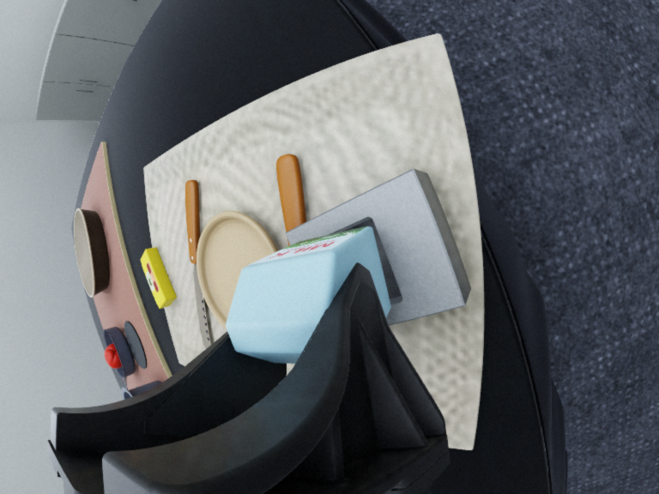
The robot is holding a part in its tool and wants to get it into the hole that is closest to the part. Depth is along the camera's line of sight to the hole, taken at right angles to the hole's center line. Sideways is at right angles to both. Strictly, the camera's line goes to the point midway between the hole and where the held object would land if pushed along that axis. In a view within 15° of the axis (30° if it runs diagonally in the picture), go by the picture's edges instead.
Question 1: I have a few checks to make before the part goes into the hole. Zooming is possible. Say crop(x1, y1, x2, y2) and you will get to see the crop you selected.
crop(160, 120, 430, 390)
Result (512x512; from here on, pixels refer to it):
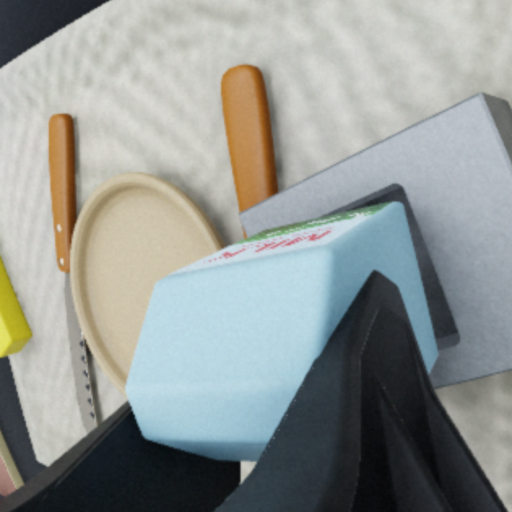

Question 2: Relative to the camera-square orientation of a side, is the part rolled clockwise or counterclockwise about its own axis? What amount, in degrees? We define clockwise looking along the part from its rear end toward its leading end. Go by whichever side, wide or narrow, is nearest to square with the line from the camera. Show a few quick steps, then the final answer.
Across its leading end, its midline runs from (329, 215) to (369, 364)
Square to the camera, that would run from (296, 234) to (403, 350)
So it's rolled about 31° clockwise
Final answer: Clockwise, 31 deg

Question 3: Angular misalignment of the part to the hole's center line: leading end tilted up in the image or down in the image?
Up

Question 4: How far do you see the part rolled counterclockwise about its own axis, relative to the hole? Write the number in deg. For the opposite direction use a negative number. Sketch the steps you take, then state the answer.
Across its leading end, its midline runs from (329, 215) to (369, 364)
Matched to the hole, that would run from (316, 219) to (381, 361)
So it's rolled about 10° clockwise
Final answer: -10

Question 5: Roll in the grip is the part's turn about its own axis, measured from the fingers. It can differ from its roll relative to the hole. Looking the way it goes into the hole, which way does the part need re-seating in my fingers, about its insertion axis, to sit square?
Counterclockwise

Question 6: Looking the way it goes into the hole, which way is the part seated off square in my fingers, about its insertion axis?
Clockwise

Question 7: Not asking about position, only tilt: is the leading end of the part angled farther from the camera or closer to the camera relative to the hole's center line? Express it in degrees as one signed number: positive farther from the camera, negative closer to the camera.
6

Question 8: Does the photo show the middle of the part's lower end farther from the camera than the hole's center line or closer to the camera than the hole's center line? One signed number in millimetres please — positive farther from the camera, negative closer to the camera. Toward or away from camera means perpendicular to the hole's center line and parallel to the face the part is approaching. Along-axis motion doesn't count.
0.2
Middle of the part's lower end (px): (350, 292)
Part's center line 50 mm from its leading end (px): (274, 361)
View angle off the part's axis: 27 deg
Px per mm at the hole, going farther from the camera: 2.7
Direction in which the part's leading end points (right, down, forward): [0.38, -0.23, 0.89]
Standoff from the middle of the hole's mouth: 8.3 mm
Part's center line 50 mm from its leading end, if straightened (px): (243, 341)
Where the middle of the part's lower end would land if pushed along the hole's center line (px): (362, 286)
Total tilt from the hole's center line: 10 deg
